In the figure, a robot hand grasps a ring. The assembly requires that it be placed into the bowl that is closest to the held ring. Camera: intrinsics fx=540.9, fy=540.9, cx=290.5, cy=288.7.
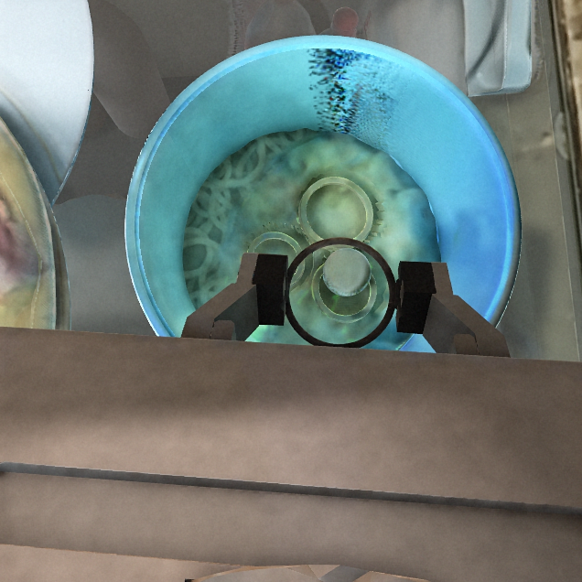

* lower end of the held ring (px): [338, 294]
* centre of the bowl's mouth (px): [326, 221]
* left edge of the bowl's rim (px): [135, 219]
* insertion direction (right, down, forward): [-0.04, 0.11, 0.99]
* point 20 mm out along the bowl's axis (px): [332, 209]
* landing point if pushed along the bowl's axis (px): [327, 303]
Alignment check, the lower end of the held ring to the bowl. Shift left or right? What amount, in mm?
0.0 mm
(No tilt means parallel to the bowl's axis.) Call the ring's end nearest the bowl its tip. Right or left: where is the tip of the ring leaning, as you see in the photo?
right
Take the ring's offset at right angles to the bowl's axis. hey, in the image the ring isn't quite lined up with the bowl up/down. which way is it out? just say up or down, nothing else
down
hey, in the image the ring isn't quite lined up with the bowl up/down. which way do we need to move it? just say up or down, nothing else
up
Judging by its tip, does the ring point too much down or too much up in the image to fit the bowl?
up
